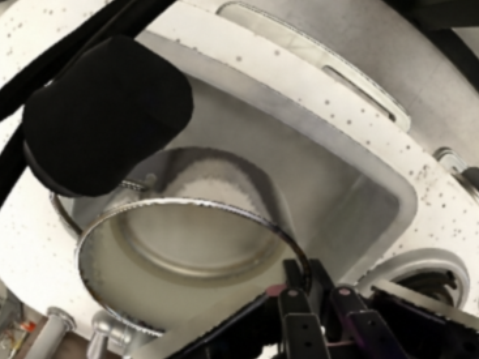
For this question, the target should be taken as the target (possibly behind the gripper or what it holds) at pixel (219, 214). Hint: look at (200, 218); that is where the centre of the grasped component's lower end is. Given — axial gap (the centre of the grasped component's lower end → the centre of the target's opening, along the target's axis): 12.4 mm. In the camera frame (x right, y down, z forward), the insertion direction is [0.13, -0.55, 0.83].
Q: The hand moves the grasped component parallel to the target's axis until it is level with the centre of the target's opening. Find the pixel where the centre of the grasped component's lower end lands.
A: (203, 209)
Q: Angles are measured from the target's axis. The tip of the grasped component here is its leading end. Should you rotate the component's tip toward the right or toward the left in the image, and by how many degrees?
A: Toward the right, 9°
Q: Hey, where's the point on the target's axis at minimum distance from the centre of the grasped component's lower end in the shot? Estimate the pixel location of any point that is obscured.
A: (216, 223)
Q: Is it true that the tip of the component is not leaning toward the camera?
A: No
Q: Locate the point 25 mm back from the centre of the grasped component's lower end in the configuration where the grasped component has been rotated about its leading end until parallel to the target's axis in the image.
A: (191, 239)
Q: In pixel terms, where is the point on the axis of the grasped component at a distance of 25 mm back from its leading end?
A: (196, 245)
